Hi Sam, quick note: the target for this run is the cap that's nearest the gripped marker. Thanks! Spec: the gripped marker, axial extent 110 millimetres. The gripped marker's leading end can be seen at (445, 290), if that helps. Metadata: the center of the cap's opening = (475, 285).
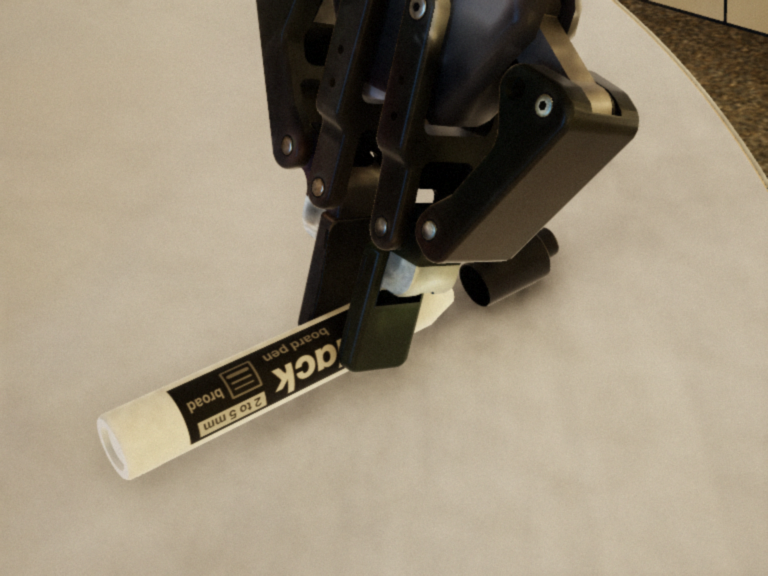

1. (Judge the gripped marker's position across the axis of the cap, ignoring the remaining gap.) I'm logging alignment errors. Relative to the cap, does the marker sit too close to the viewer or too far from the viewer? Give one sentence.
It sits too close to the viewer.
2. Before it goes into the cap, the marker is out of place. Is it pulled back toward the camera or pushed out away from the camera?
Pulled back
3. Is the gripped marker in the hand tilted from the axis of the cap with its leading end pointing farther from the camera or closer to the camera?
farther
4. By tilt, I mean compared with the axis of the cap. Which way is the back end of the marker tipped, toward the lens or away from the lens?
Toward the lens
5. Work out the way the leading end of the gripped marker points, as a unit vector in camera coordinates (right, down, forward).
[0.80, -0.37, 0.47]
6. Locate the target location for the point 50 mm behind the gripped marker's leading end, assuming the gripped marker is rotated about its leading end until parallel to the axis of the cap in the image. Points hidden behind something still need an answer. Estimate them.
(309, 373)
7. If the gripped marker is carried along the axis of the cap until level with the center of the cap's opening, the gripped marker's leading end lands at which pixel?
(473, 274)
